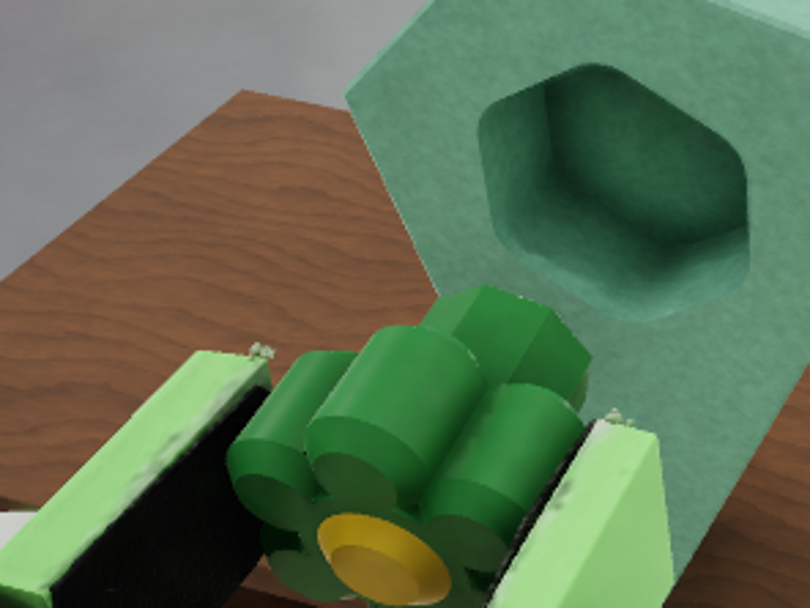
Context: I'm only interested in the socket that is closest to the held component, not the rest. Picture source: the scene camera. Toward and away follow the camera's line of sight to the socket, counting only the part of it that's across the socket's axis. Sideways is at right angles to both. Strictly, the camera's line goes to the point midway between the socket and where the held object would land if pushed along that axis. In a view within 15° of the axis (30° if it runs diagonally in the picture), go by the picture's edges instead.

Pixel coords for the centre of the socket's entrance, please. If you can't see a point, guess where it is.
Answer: [614, 201]
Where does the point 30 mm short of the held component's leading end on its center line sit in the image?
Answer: [393, 545]
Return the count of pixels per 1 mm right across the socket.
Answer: 7.3
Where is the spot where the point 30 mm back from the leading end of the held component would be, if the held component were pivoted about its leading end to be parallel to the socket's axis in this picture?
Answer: [386, 526]
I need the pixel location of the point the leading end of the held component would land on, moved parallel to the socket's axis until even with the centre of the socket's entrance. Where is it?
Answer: [611, 211]
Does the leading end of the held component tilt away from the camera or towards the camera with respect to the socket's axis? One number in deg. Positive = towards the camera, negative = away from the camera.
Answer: 5
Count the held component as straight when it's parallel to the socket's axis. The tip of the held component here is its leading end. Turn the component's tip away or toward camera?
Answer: away
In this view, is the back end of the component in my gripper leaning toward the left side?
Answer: No
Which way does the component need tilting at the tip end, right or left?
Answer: Right
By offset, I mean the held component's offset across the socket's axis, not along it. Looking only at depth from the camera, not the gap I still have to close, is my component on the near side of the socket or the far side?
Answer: It's on the far side.
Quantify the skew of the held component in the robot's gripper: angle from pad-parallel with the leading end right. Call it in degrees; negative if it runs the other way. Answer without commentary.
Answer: 0
